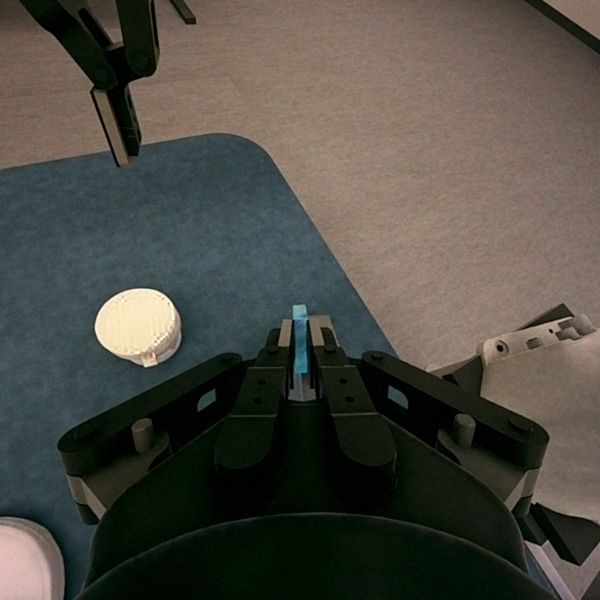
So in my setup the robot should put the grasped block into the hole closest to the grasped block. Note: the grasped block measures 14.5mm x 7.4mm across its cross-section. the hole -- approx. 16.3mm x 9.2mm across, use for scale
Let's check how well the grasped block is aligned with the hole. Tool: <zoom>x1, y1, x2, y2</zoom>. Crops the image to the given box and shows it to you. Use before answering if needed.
<zoom>240, 310, 360, 430</zoom>
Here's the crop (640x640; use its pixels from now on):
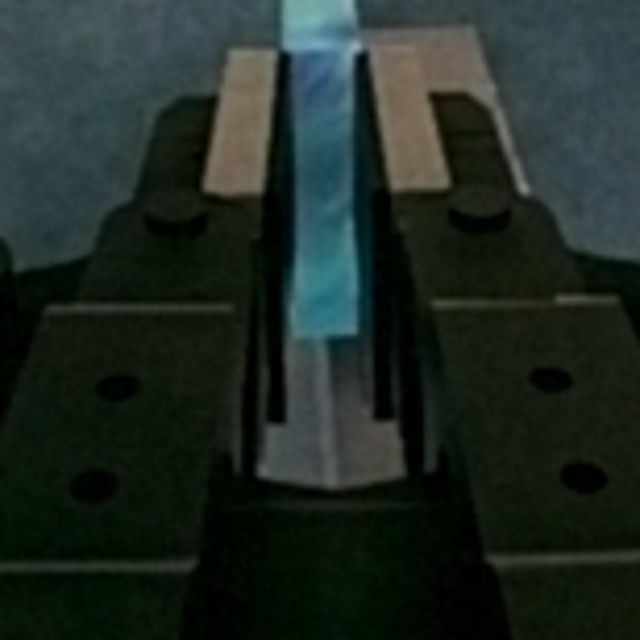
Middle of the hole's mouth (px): (394, 356)
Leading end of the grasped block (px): (320, 293)
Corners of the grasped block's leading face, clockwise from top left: (286, 253), (345, 250), (356, 336), (294, 340)
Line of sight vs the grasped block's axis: 45°
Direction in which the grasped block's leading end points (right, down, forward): [0.00, 0.85, 0.53]
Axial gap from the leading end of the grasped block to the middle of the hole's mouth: 4.2 mm
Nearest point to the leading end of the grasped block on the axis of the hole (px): (394, 328)
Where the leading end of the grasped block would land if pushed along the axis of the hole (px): (321, 321)
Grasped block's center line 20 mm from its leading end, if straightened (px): (319, 153)

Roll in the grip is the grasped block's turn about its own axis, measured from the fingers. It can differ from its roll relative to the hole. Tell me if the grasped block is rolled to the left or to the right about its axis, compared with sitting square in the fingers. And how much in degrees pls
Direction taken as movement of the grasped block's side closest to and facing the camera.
Right, 4°

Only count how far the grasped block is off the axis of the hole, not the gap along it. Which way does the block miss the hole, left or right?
left

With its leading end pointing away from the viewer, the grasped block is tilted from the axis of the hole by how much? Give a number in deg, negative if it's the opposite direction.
7

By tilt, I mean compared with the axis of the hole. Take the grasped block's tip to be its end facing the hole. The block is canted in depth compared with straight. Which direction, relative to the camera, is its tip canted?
Away from the camera

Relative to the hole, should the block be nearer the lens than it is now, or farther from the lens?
Nearer

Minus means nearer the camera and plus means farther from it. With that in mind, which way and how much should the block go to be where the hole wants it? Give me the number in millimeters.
-6.3 mm
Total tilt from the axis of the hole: 7°
